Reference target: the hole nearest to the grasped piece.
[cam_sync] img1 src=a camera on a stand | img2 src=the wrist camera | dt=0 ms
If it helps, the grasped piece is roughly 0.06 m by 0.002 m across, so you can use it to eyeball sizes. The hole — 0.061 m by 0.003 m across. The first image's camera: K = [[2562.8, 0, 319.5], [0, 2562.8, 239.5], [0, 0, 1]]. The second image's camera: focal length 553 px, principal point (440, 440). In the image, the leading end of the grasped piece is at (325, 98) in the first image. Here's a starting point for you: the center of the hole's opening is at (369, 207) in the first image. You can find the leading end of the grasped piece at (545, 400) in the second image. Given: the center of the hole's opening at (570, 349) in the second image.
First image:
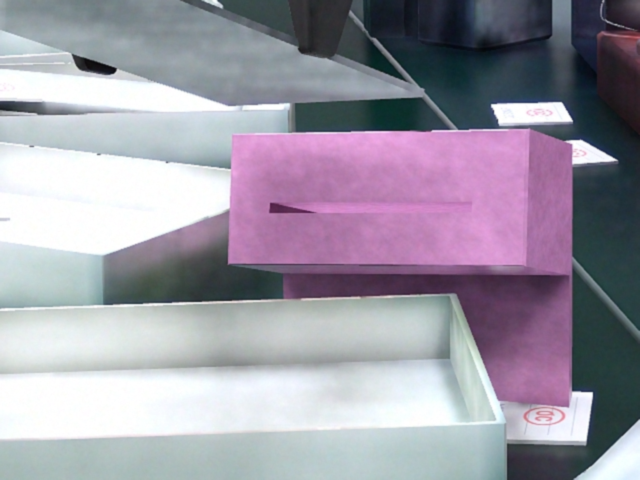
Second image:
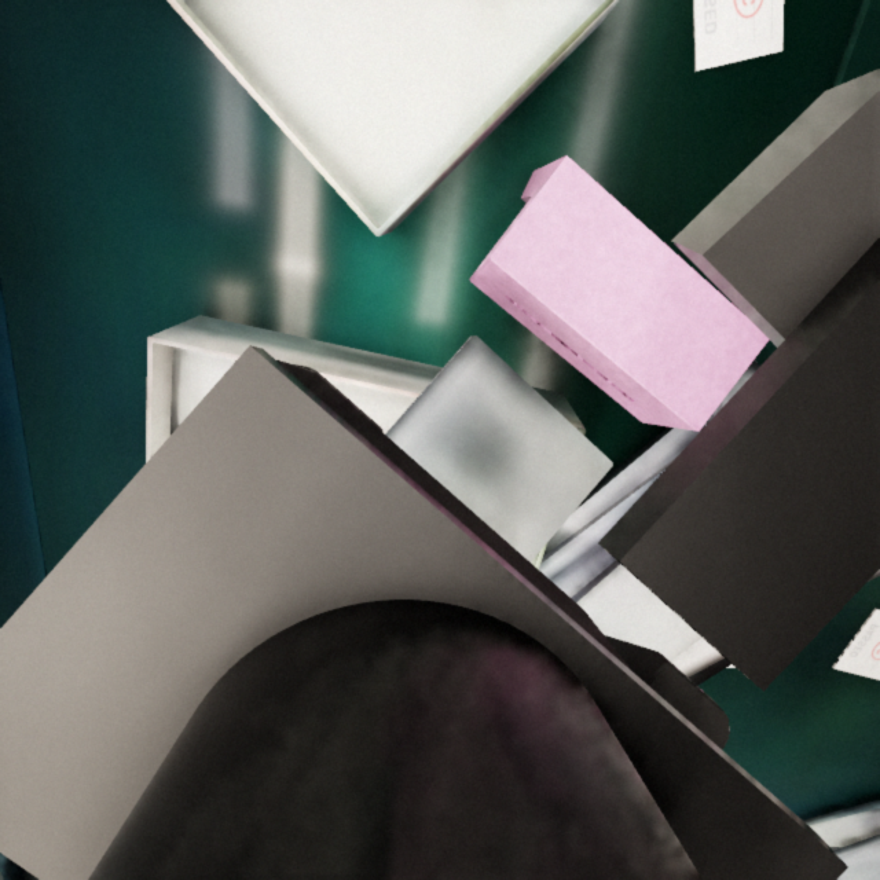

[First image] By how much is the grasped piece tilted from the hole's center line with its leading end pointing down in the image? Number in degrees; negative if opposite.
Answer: 1.3

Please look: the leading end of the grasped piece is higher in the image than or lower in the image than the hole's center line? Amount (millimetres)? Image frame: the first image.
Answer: 26 mm higher

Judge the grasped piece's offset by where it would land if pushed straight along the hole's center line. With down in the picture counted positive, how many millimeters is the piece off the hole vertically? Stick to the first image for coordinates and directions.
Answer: -26 mm

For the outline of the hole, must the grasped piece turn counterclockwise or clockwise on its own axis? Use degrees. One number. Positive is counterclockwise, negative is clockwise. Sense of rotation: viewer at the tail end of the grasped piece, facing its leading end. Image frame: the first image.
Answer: -0.6

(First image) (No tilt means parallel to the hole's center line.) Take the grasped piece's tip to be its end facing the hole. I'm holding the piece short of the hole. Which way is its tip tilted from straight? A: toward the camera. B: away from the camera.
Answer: A

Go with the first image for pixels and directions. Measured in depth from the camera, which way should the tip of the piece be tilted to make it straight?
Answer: Away from the camera

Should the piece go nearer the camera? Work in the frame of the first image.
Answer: Yes

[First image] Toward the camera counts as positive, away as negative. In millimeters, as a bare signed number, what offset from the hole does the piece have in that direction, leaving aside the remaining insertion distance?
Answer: -11

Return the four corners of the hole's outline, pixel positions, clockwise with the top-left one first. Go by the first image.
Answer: (269, 202), (472, 201), (471, 212), (269, 213)

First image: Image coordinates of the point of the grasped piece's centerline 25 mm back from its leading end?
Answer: (282, 82)

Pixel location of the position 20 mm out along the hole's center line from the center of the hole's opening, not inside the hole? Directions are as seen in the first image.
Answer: (341, 201)

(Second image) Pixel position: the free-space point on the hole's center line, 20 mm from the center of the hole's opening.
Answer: (536, 394)

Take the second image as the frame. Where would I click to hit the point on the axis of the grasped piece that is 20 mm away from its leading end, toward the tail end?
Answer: (502, 449)

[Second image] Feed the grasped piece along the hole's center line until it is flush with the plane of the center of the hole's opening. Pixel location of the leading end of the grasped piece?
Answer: (593, 336)

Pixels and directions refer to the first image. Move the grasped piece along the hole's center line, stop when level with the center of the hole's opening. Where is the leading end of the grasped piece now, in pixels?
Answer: (359, 109)
